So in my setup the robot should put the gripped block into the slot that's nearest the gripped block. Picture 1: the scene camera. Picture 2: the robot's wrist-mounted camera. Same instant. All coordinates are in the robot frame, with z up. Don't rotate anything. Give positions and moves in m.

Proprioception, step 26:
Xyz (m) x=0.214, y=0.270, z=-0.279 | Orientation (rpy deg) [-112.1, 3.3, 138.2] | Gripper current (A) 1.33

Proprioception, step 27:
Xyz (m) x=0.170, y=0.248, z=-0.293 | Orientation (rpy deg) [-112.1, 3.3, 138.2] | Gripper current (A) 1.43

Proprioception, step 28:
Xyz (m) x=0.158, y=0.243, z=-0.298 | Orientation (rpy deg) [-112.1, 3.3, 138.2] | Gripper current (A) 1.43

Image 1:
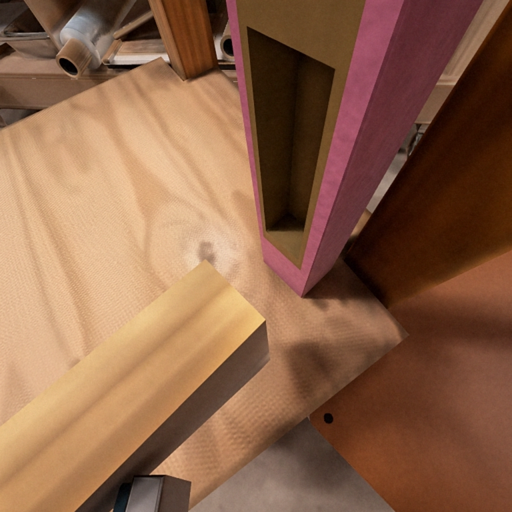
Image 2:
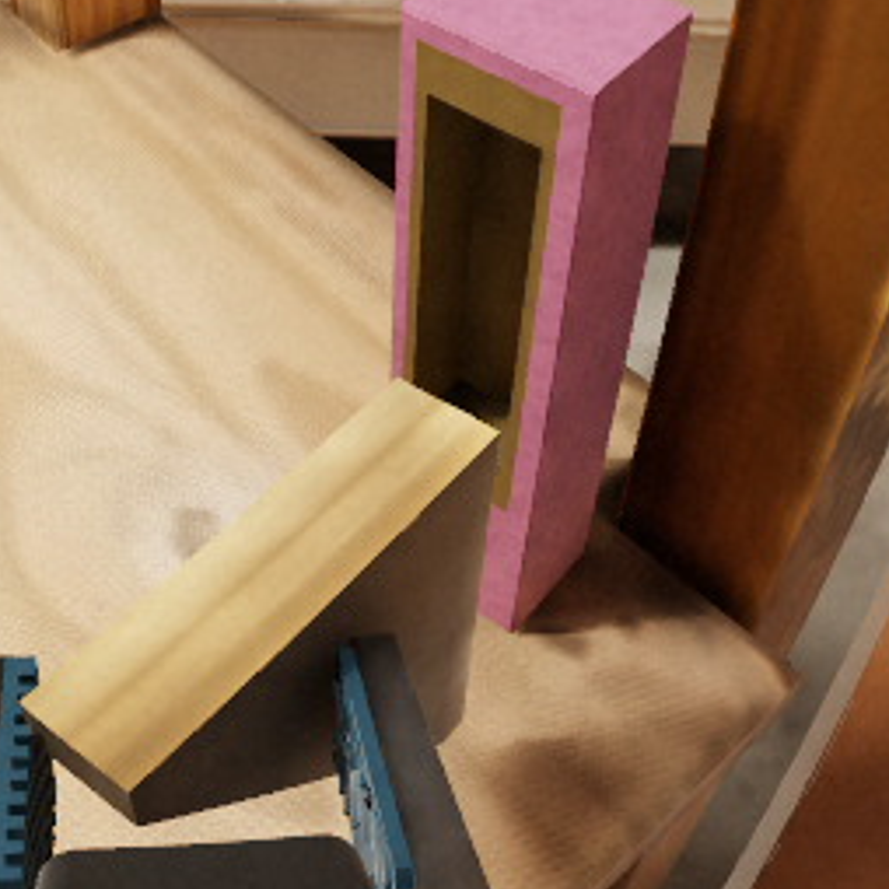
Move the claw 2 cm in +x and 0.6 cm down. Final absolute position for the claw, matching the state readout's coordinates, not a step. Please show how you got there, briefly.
Now at x=0.158, y=0.243, z=-0.298
Move by x=0.020, y=0.000, z=-0.006
x: 0.158 + 0.020 = 0.178
y: 0.243 + 0.000 = 0.243
z: -0.298 - 0.006 = -0.304
Answer: x=0.178, y=0.243, z=-0.304
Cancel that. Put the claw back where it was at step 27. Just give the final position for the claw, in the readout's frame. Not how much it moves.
x=0.170, y=0.248, z=-0.293
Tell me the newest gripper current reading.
1.43 A
